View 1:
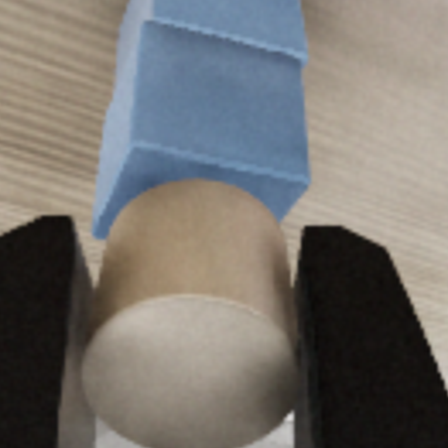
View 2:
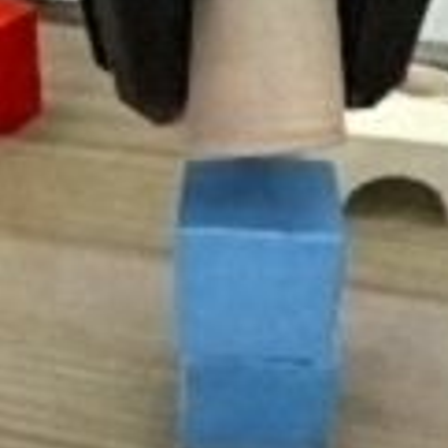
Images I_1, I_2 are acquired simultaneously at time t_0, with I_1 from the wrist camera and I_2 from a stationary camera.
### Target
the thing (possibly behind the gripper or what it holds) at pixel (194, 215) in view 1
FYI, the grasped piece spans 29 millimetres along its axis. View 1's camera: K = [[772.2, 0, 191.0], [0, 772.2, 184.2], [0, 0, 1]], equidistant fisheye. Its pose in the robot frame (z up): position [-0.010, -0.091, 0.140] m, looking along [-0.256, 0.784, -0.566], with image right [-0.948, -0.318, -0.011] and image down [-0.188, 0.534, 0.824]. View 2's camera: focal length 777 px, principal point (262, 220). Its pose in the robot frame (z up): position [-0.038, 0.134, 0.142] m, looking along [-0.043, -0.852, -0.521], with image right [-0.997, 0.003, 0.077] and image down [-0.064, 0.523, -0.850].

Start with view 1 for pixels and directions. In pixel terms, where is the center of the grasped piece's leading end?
(196, 256)

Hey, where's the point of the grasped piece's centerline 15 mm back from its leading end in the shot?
(193, 316)

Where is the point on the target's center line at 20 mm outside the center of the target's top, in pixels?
(193, 328)

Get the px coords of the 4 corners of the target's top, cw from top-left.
(129, 147), (315, 186), (246, 269), (88, 241)

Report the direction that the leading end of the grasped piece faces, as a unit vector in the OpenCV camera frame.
[0.03, -0.49, 0.87]

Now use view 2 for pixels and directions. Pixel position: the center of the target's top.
(261, 189)

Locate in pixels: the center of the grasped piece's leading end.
(266, 151)

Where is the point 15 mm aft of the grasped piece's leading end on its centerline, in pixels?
(258, 65)

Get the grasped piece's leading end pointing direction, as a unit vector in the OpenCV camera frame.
[0.09, 0.99, 0.12]

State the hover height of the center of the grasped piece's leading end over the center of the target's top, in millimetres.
7.6 mm

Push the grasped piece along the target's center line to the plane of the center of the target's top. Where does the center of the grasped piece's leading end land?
(263, 189)

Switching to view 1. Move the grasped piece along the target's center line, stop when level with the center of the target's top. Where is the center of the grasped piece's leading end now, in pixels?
(196, 216)

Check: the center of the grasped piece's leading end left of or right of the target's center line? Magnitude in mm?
right, 0.3 mm

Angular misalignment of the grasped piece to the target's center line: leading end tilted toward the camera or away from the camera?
away
